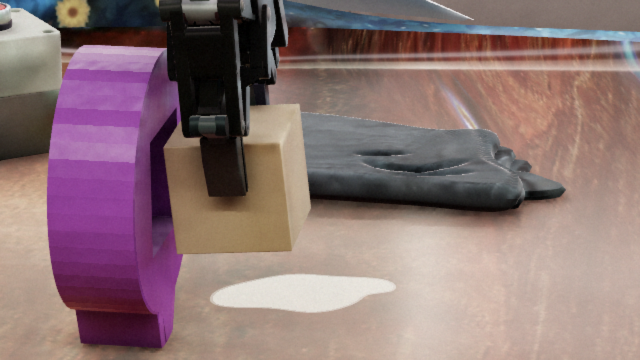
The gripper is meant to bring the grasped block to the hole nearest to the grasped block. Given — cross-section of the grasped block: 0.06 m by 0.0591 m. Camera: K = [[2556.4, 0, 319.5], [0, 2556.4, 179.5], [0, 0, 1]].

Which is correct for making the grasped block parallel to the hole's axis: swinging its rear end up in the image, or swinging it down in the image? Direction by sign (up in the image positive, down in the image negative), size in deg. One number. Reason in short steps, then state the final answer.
Leading end at (182,180)
50 mm back along its center line: (276,177)
If it were straight, that would be at (276,185)
The difference has a component of 8.0 px up in the image
At about 1.93 px/mm, that's 8.0 / 1.93 = 4.1 mm
Its rear end leans asin(4.1 / 50) = 5° that way, so its leading end points down in the image
=> -5

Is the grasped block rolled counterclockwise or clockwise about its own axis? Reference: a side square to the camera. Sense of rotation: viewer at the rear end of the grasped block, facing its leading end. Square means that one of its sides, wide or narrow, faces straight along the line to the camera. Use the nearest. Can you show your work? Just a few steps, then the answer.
Across its leading end, its midline runs from (175,127) to (188,232)
Square to the camera, that would run from (180,123) to (184,237)
So it's rolled about 21° counterclockwise
=> counterclockwise

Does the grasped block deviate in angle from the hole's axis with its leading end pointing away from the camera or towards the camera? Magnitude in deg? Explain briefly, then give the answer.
If it were straight, the grasped block would be seen about 78° from end-on
It's seen about 76° from end-on
Its rear end leans 78 - 76 = 2° towards the camera, so its leading end points away from the camera
=> away, 2°

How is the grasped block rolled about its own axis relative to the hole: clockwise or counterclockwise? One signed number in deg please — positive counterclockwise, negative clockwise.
3

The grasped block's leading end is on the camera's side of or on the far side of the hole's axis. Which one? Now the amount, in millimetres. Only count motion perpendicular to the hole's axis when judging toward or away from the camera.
Unclear from this view: somewhere between 4.0 mm to the camera's side and 7.0 mm to the far side. I'd look again from closer, or from another side.

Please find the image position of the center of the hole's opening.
(164,181)

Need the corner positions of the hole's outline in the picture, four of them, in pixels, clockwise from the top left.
(176,106), (179,217), (152,258), (149,142)

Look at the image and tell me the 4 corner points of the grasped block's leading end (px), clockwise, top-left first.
(187,107), (200,211), (176,255), (162,147)

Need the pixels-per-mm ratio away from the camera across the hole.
0.4

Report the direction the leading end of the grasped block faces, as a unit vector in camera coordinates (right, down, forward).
[-0.98, 0.03, 0.19]

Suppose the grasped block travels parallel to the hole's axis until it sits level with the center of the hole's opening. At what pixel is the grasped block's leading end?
(165,179)
